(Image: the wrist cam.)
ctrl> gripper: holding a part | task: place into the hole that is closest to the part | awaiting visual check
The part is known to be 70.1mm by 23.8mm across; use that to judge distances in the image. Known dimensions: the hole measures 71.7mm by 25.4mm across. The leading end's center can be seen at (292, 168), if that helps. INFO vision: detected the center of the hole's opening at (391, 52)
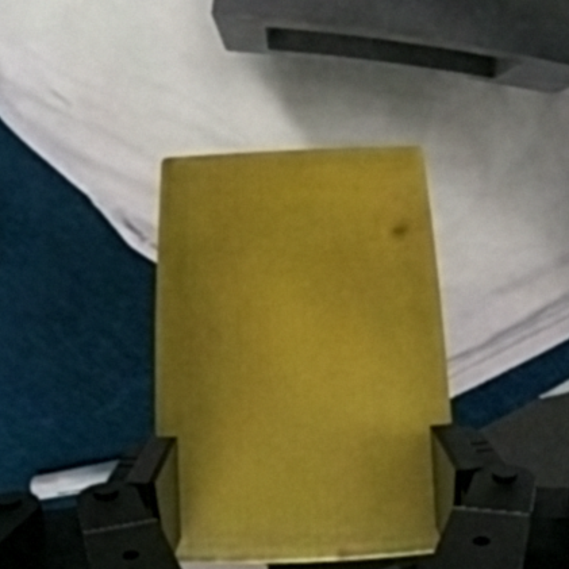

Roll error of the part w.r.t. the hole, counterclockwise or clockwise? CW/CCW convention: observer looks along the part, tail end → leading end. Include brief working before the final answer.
Across its leading end, its midline runs from (169, 175) to (415, 163)
Matched to the hole, that would run from (168, 172) to (414, 166)
So it's rolled about 3° counterclockwise
So: Counterclockwise
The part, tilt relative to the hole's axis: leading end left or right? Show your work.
Leading end at (292, 168)
50 mm back along its center line: (300, 345)
If it were straight, that would be at (276, 342)
The difference has a component of 27.8 px right
At about 3.67 px/mm, that's 27.8 / 3.67 = 7.6 mm
Its tail end leans asin(7.6 / 50) = 9° that way, so its leading end points left
So: Left
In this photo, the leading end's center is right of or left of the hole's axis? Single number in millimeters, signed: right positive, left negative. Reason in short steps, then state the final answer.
Leading end at (292, 168), hole at (391, 52)
Gap along the axis ≈ 36.6 mm
Pushed straight in, it lands at (304, 42)
Its miss has a component of 87.1 px left
Scale that way ≈ 3.5 px/mm
Offset = 87.1 / 3.5 = 24.9 mm
So: -24.9
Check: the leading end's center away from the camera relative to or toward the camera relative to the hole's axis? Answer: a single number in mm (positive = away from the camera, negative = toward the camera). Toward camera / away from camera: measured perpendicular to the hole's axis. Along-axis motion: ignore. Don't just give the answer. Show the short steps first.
Leading end at (292, 168), hole at (391, 52)
Gap along the axis ≈ 36.6 mm
Pushed straight in, it lands at (304, 42)
Its miss has a component of 1.6 px toward the camera
Scale that way ≈ 0.89 px/mm
Offset = 1.6 / 0.89 = 1.8 mm
So: -1.8
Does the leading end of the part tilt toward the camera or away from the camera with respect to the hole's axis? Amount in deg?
Away, 23°
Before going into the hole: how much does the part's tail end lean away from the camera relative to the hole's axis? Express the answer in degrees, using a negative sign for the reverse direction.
-23
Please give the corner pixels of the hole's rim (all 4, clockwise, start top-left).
(265, 26), (523, 62), (493, 78), (267, 49)
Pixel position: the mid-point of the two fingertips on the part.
(305, 456)
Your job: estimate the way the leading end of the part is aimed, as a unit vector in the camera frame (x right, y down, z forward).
[-0.04, -0.96, 0.28]
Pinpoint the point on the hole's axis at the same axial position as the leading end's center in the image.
(380, 176)
